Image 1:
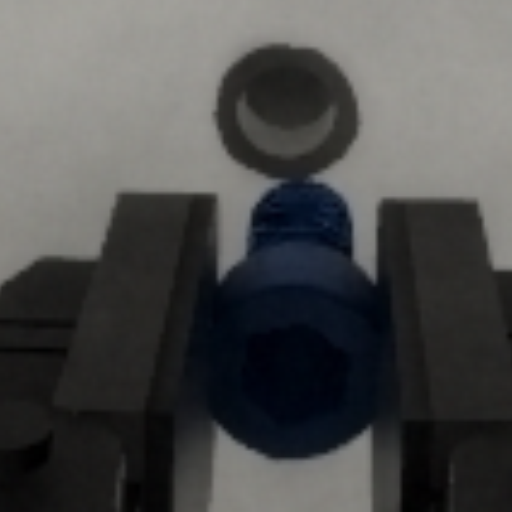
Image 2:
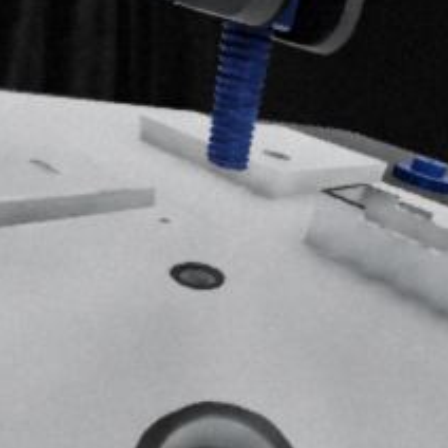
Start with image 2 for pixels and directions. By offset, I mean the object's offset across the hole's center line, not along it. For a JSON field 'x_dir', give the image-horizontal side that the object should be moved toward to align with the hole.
left

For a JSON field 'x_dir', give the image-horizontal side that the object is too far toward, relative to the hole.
right

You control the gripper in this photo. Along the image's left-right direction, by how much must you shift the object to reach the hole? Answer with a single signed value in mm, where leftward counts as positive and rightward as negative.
+2.7 mm
